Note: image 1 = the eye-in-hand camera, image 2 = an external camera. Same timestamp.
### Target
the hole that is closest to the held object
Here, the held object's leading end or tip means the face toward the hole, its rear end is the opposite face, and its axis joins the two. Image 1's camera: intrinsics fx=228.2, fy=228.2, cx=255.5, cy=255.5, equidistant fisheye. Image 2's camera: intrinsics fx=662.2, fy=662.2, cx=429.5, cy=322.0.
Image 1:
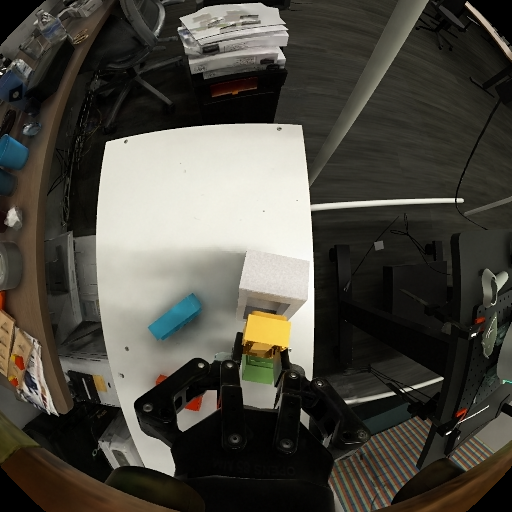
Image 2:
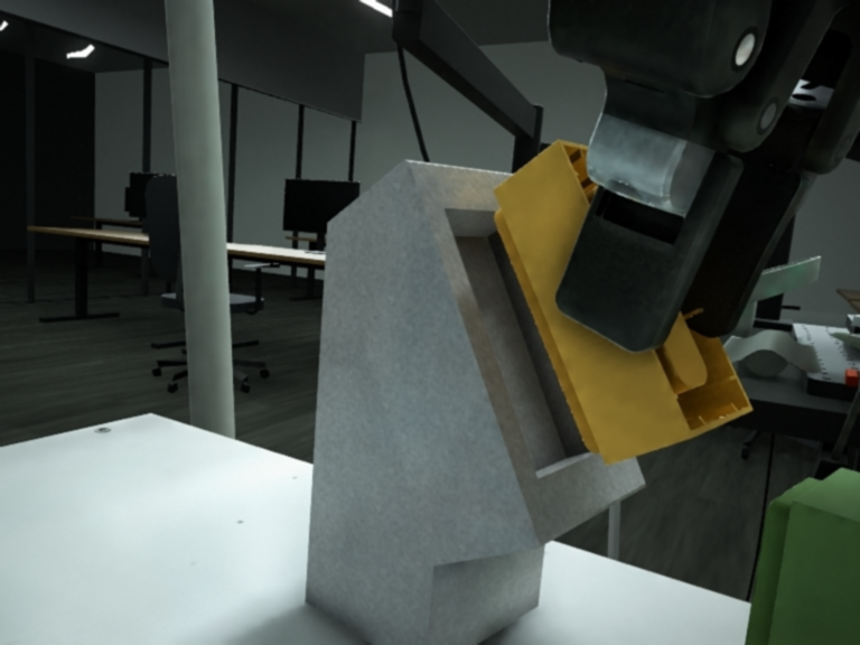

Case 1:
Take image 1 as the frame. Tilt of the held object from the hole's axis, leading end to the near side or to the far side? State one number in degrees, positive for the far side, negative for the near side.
3
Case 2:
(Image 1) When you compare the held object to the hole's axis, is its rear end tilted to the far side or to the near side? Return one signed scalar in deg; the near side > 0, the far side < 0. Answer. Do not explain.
3
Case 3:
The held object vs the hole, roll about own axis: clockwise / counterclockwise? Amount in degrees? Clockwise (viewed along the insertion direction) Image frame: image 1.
Clockwise, 1°
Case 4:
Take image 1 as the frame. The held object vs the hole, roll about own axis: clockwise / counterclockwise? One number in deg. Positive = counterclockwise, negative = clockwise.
-1
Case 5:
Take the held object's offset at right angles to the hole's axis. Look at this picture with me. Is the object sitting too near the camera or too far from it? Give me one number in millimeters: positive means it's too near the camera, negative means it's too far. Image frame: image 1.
-2 mm
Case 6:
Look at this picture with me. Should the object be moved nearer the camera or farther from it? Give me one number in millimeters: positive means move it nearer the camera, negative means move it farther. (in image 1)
+2 mm
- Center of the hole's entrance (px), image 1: (263, 312)
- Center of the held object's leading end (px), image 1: (263, 324)
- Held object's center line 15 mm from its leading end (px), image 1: (261, 340)
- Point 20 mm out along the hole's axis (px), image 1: (259, 335)
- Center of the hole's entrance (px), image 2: (530, 331)
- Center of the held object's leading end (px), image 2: (570, 324)
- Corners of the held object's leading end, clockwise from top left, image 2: (489, 211), (555, 216), (648, 433), (588, 457)
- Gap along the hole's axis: 10 mm
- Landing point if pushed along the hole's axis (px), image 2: (538, 338)
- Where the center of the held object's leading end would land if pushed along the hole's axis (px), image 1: (265, 313)
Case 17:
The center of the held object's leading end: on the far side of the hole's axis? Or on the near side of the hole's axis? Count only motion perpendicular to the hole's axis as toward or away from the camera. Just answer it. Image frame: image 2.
Far side
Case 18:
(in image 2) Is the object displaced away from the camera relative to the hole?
Yes
